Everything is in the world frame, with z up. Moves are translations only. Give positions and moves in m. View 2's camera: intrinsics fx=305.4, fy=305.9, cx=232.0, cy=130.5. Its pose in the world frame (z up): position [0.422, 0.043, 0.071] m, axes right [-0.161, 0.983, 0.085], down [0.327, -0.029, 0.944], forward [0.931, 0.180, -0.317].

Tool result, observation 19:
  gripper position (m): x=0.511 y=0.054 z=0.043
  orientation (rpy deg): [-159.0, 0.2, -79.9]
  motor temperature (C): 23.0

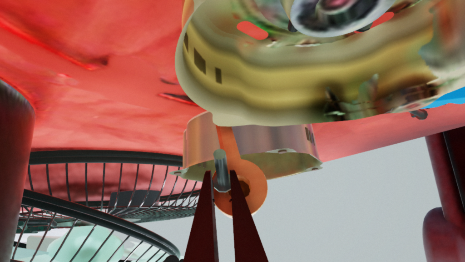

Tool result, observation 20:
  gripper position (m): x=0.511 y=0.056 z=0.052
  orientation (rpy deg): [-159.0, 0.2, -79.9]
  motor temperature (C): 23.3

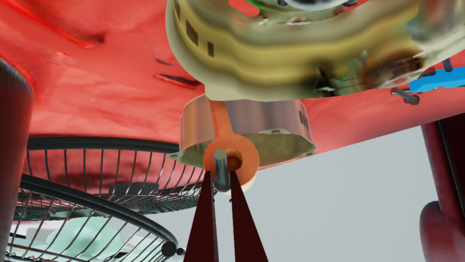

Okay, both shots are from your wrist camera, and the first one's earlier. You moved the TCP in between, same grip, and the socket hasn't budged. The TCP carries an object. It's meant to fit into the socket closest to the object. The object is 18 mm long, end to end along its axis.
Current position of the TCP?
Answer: x=0.511 y=0.056 z=0.052
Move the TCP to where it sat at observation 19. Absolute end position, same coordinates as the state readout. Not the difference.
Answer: x=0.511 y=0.054 z=0.043
